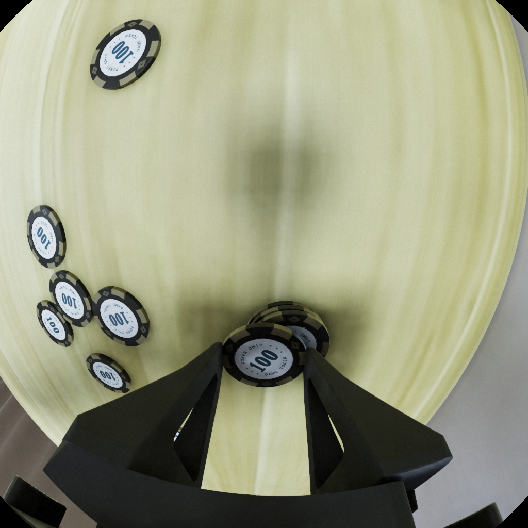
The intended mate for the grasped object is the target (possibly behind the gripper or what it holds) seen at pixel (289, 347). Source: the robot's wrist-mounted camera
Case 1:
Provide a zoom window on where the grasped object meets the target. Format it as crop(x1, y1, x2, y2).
crop(200, 250, 390, 440)
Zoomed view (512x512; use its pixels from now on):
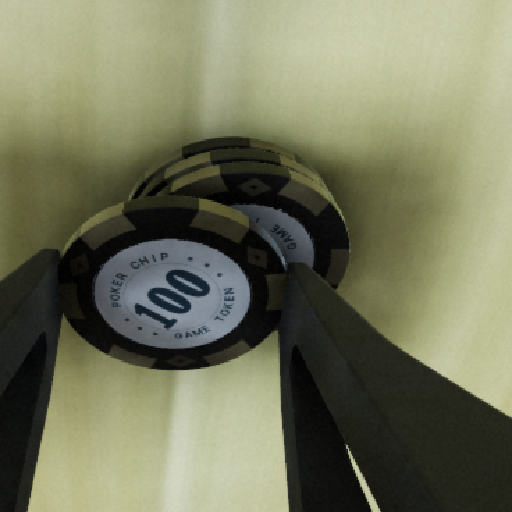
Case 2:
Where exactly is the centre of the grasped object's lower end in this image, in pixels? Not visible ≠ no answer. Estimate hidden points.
(172, 286)
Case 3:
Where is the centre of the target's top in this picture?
(240, 263)
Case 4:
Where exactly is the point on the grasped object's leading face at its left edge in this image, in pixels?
(59, 284)
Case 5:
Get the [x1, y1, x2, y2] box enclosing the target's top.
[129, 172, 350, 337]
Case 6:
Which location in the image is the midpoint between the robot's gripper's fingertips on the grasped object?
(172, 284)
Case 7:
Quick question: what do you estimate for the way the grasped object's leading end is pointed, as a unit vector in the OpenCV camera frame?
[0.03, -0.37, 0.93]
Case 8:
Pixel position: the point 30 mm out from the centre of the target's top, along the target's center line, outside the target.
(250, 394)
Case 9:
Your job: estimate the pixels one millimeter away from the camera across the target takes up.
4.1
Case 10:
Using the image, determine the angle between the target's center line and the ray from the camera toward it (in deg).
41.3
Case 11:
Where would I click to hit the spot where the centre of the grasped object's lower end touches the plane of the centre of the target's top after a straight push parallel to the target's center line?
(173, 268)
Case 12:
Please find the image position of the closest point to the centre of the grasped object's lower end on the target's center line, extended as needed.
(242, 281)
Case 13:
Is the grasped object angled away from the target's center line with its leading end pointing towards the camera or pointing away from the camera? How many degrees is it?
0.5° towards
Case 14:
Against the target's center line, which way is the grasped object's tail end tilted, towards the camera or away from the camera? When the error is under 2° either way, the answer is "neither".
neither
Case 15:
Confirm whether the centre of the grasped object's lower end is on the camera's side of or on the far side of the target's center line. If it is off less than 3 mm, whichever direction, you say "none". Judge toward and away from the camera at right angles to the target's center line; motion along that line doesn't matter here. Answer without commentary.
none
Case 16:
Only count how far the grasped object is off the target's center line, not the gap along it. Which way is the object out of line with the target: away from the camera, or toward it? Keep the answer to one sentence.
It is out of line away from the camera.
